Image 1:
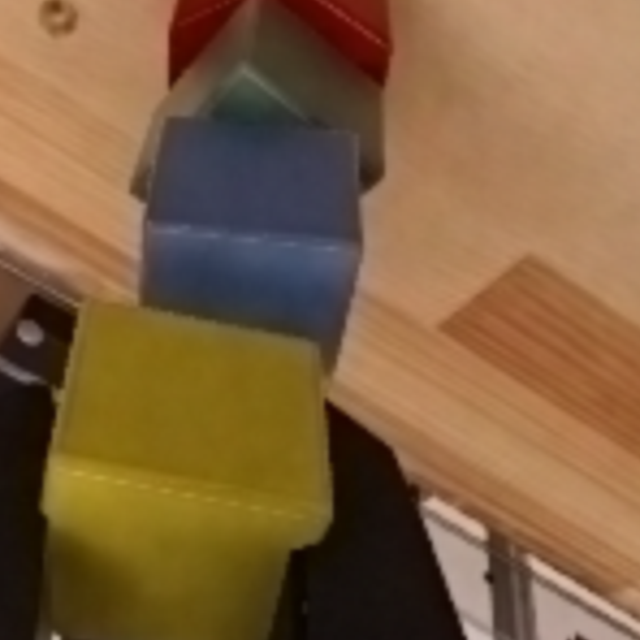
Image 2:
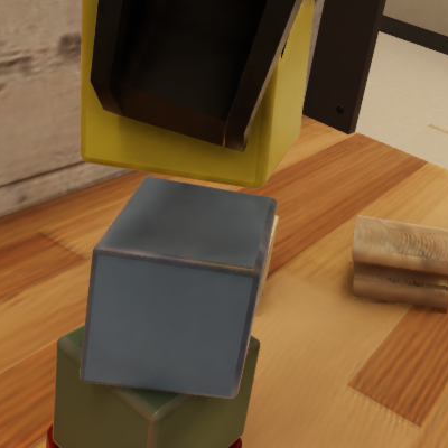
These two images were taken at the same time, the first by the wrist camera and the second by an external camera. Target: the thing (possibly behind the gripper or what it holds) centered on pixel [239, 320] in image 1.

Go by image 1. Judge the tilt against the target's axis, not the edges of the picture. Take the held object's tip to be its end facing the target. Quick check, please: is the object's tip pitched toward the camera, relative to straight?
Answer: No

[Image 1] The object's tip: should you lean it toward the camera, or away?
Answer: toward

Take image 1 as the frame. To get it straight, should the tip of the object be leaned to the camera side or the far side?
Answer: Lean it 5° to the camera side.

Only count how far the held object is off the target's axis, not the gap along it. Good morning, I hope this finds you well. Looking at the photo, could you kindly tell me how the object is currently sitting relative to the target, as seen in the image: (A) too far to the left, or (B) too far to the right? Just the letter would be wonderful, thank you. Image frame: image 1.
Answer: A

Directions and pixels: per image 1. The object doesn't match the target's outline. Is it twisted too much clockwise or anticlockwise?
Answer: clockwise

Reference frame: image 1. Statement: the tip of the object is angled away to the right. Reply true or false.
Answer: false

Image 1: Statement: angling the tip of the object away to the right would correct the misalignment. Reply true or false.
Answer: true
